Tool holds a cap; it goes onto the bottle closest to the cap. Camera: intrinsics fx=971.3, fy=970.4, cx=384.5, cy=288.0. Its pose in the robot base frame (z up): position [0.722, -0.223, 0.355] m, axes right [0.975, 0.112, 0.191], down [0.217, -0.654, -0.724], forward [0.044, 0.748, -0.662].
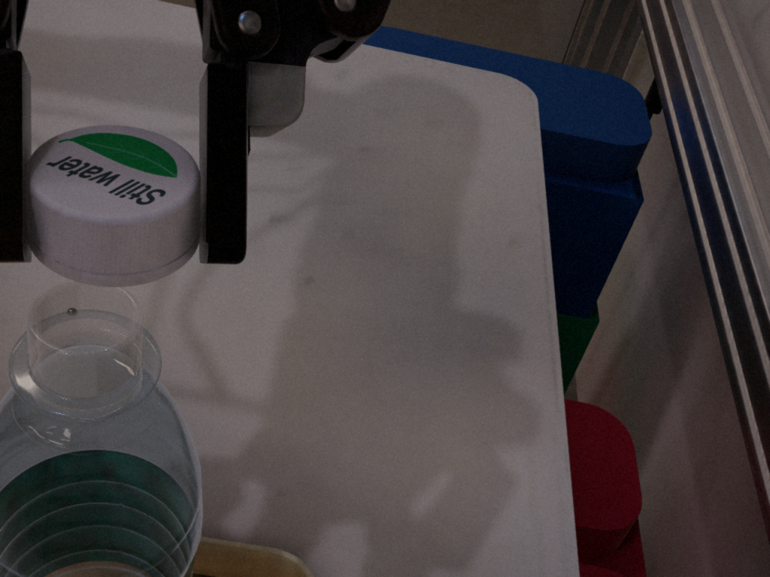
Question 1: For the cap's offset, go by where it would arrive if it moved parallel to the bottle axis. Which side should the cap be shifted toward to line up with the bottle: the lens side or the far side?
the far side

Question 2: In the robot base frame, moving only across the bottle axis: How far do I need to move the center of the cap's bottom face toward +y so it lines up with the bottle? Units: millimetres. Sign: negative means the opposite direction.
8.6

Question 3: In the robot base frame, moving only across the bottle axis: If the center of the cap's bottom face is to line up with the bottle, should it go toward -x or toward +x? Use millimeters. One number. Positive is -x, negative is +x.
9.3

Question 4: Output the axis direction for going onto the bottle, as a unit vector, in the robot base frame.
[0.00, 0.00, -1.00]

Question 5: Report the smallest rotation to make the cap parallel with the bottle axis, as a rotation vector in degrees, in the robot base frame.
[1, 1, 0]

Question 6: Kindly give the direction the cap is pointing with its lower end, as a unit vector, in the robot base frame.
[0.02, -0.02, -1.00]

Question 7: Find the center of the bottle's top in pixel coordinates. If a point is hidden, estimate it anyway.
[85, 315]

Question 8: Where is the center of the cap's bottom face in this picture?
[115, 232]

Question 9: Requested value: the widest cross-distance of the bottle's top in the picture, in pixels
118 px

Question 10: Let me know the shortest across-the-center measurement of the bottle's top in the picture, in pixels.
79 px

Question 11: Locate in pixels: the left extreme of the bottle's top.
[25, 315]

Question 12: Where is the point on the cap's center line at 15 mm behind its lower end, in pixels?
[114, 170]

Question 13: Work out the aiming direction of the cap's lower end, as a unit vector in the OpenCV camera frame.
[-0.17, 0.74, 0.65]

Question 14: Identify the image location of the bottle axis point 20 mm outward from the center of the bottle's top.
[84, 248]

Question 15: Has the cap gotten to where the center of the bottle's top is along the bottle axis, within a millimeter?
No

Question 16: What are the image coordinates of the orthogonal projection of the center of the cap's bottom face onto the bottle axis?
[83, 196]

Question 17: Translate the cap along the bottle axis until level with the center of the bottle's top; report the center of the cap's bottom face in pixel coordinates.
[114, 350]
